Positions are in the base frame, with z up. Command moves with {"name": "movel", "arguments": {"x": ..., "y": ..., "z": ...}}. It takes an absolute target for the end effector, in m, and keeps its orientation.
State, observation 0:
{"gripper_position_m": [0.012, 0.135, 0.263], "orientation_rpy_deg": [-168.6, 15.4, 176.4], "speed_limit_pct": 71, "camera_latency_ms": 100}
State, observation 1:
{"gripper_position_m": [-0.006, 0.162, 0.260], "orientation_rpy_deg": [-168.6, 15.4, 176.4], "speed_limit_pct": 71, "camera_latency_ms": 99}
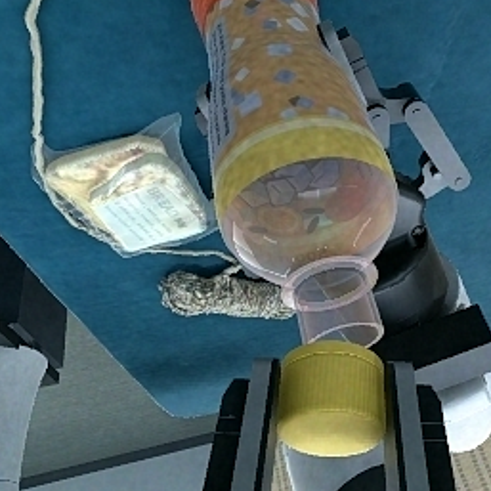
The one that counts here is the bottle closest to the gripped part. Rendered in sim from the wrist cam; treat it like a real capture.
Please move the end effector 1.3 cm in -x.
{"name": "movel", "arguments": {"x": -0.019, "y": 0.162, "z": 0.260}}
